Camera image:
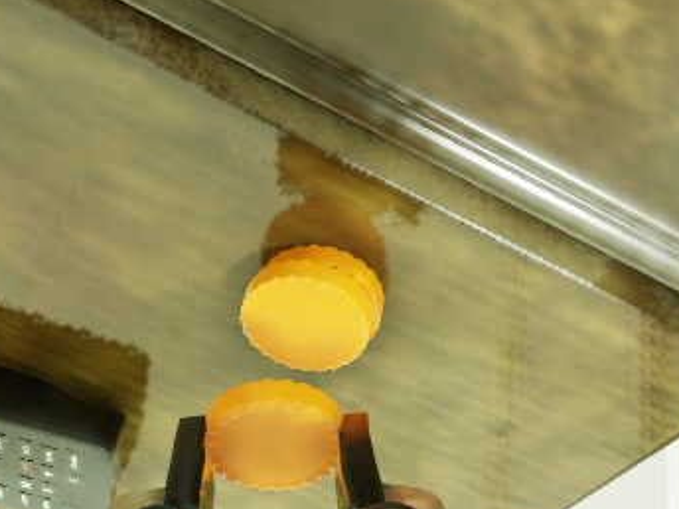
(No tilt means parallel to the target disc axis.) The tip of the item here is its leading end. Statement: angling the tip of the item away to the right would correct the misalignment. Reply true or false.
true
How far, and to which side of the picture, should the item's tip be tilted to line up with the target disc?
12° to the right
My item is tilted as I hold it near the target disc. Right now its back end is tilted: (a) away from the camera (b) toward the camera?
b
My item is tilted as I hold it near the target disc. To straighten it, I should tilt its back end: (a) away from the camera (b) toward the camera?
a
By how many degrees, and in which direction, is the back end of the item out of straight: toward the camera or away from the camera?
4°, toward the camera
